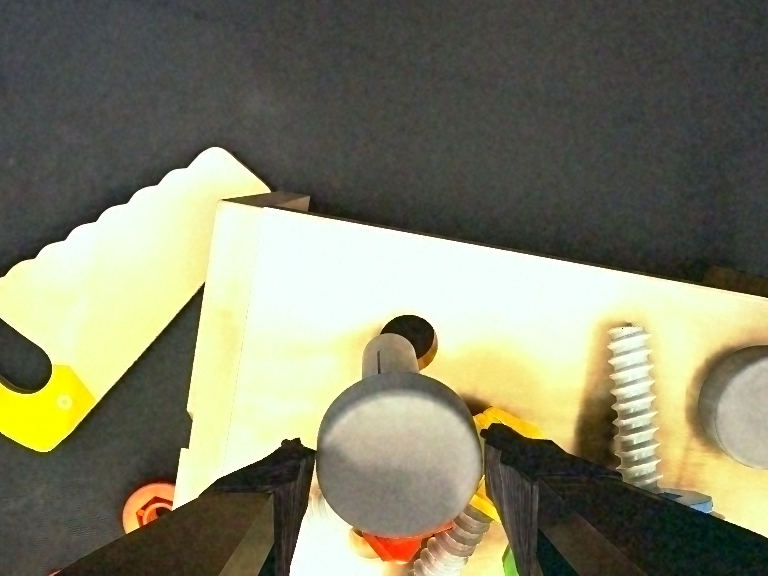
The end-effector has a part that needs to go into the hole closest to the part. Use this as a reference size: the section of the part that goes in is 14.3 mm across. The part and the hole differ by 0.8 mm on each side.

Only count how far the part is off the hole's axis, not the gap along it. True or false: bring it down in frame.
False
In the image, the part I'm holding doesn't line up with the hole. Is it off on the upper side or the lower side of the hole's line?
lower
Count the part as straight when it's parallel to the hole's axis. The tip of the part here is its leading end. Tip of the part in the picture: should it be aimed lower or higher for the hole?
lower
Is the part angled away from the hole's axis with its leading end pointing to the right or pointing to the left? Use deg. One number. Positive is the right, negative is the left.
0
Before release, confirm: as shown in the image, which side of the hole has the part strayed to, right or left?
Left
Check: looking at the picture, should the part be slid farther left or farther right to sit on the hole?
Farther right
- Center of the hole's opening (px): (408, 344)
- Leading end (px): (389, 357)
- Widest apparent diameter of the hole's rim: 60 px
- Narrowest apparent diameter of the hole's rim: 58 px
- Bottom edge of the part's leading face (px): (388, 382)
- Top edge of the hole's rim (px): (408, 314)
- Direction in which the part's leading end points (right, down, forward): [-0.03, -0.30, 0.95]
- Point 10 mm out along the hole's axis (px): (410, 353)
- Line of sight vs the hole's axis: 14°
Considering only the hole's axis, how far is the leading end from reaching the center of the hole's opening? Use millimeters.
Unclear when looking along the axis: probably 0 to 11 mm. A look from the side would help.
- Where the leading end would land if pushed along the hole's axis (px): (388, 351)
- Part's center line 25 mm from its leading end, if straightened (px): (392, 385)
